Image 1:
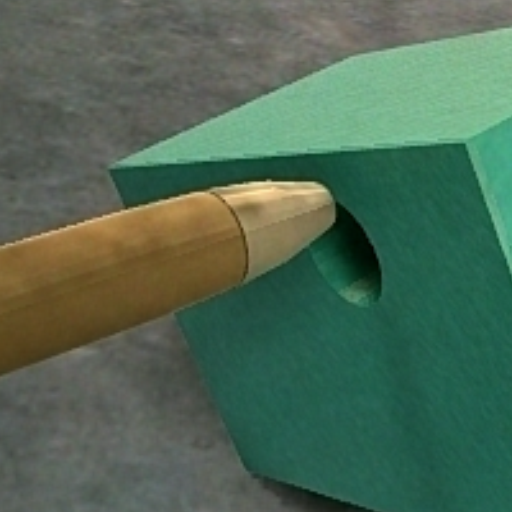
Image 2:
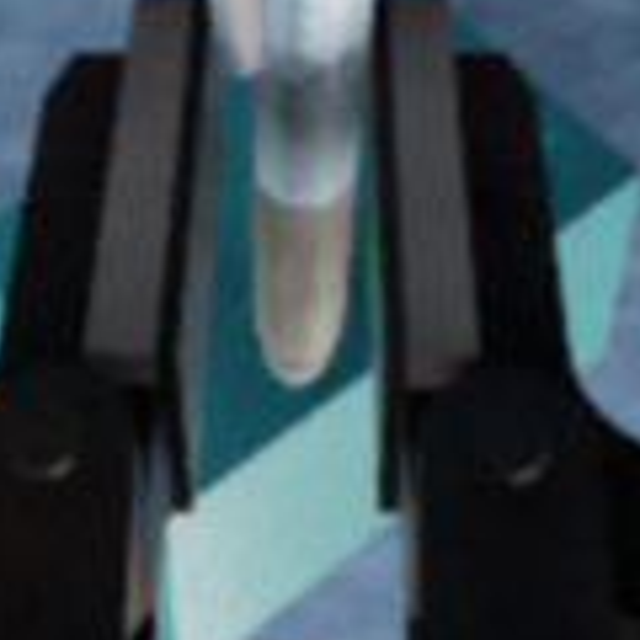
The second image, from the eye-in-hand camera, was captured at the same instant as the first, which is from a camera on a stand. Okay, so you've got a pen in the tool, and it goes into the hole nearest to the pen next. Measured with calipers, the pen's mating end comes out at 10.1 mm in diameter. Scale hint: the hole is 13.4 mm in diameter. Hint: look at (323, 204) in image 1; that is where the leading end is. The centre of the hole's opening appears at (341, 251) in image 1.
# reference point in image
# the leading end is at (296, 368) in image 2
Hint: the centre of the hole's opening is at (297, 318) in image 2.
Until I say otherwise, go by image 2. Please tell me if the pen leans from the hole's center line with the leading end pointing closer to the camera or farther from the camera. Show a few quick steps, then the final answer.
Leading end at (296, 368)
50 mm back along its center line: (304, 186)
If it were straight, that would be at (302, 98)
The difference has a component of 80.5 px closer to the camera
At about 7.8 px/mm, that's 80.5 / 7.8 = 10.3 mm
Its tail end leans asin(10.3 / 50) = 12° that way, so its leading end points farther from the camera
Answer: Farther
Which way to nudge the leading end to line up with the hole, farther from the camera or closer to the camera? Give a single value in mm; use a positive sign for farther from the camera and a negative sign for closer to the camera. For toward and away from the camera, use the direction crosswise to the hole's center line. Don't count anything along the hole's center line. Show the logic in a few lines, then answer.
Image 2: leading end at (296, 368), hole at (297, 318)
Image 1: leading end at (323, 204), hole at (341, 251)
Let g be the gap along the axis, d the offset away from image 2's camera, and s the offset to the right in image 2
s ≈ 0.0 mm
In image 2 it looks -5.8 mm out along the axis: 0.55 g + 0.83 d = -5.8
In image 1 it looks -0.8 mm out along the axis: 0.88 g + 0.39 d + 0.26 s = -0.8
Solving: g = 3.1 mm, d = -9.0 mm
Answer: 9.0
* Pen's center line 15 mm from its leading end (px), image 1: (202, 244)
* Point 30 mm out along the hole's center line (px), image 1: (99, 386)
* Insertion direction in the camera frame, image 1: [0.70, -0.46, 0.55]
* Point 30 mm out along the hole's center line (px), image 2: (300, 170)
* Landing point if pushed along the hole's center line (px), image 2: (296, 382)
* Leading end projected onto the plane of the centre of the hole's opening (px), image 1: (346, 192)
